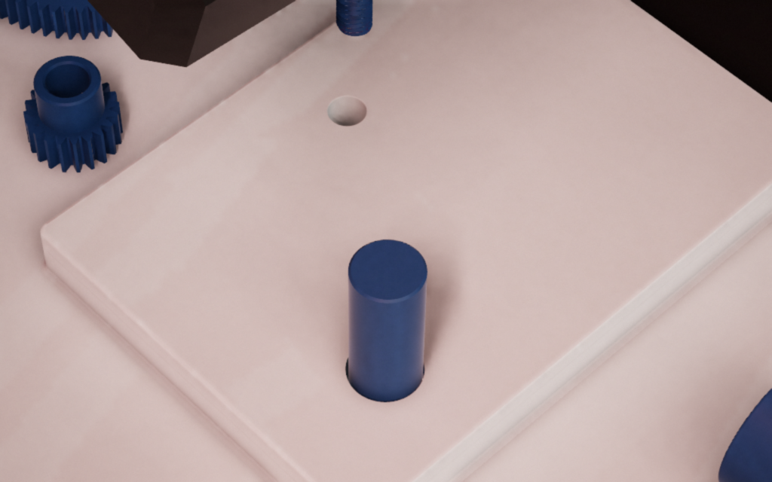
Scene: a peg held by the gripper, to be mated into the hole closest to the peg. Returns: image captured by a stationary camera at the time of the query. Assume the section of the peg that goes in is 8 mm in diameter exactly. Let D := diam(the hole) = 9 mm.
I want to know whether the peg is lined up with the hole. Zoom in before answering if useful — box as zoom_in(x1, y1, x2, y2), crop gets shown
zoom_in(260, 0, 460, 200)
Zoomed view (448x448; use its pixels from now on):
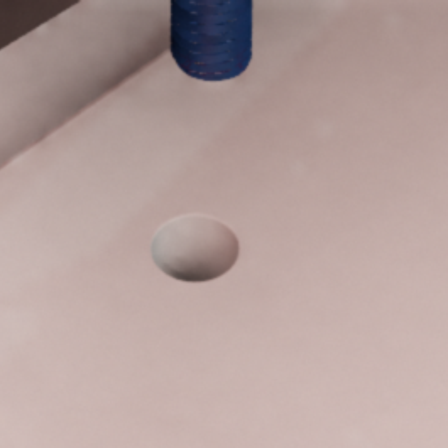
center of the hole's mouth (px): (194, 247)
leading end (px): (211, 54)
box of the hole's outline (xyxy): [152, 215, 237, 280]
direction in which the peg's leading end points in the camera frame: [-0.02, 0.68, 0.73]
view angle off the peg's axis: 48.2 degrees
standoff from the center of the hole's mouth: 31.0 mm
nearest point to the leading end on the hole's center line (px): (194, 46)
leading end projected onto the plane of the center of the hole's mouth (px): (211, 255)

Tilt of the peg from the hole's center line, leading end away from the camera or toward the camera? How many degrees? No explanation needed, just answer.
toward, 5.8 degrees

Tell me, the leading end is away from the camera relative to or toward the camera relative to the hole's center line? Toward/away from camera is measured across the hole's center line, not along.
toward

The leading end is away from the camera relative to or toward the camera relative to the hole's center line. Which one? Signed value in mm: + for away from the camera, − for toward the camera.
-1.1

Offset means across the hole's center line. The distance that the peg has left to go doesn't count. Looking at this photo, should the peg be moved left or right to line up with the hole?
It should be moved left.

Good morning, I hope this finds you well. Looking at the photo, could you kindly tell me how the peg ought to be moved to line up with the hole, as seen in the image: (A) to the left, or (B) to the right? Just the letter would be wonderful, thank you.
A
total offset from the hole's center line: 2.0 mm
